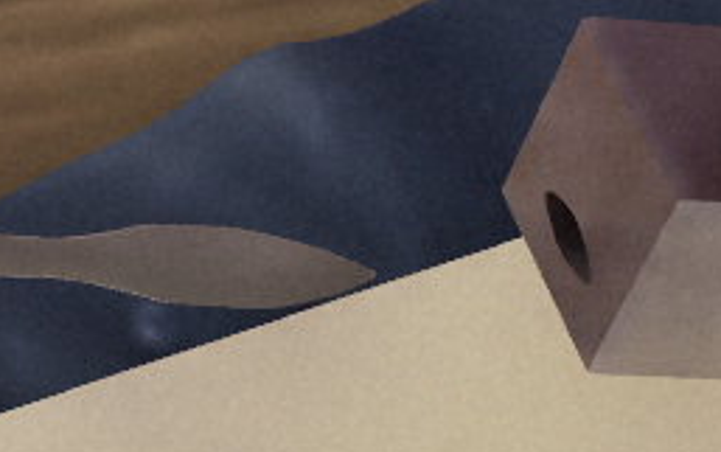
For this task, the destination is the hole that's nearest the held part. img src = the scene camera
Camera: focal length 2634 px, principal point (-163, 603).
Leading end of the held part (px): (374, 273)
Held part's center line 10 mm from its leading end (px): (223, 267)
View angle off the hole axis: 61 degrees
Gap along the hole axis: 8.0 mm
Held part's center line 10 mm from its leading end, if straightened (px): (223, 266)
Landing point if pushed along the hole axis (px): (493, 279)
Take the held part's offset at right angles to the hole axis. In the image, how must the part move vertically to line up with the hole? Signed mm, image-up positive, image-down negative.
+2.9 mm
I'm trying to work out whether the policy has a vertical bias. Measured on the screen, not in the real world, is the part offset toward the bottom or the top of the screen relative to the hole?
Bottom
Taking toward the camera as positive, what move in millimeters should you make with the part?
8.9 mm
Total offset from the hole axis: 9.4 mm
